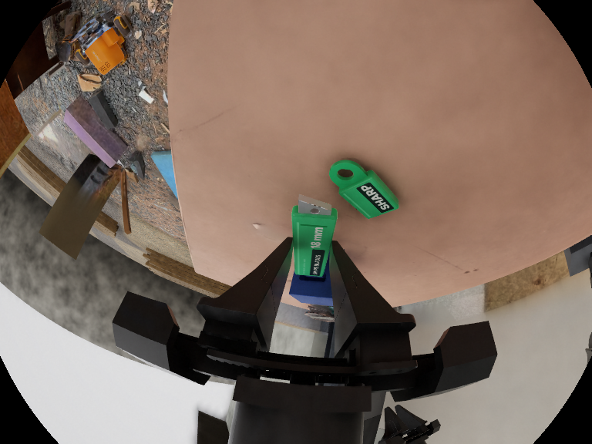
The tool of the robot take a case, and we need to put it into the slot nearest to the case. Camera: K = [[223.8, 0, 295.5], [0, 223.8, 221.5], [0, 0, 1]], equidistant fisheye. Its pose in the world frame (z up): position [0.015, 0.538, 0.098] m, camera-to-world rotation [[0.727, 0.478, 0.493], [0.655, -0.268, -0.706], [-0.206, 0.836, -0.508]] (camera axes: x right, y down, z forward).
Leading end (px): (309, 272)
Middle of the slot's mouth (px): (312, 276)
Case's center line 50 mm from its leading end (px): (311, 246)
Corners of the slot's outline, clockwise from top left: (300, 271), (326, 273), (325, 282), (298, 280)
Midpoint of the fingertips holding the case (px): (314, 242)
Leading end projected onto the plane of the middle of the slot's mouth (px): (312, 276)
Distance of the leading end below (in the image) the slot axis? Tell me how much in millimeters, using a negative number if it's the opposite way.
0
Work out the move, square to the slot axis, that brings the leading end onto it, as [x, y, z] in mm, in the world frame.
[-0.1, -0.1, 0.5]
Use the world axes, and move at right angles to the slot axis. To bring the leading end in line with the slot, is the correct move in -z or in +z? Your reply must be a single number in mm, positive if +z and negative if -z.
0
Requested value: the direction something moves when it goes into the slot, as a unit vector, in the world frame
[0.90, -0.44, 0.00]
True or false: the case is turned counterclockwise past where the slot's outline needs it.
True
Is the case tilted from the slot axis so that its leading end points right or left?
Left
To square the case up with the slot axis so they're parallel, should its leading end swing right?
Yes
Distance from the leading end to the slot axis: 0 mm
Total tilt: 20°
